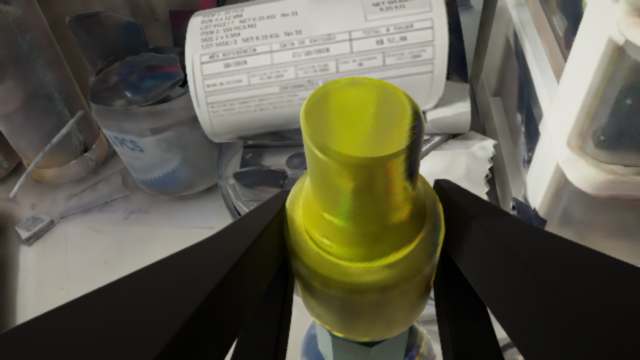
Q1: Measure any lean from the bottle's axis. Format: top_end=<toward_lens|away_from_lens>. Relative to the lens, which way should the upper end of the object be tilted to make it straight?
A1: top_end=away_from_lens
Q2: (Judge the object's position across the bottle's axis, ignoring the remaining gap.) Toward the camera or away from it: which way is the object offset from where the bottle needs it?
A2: Toward
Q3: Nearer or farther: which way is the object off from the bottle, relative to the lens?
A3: Nearer
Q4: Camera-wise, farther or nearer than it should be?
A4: Nearer
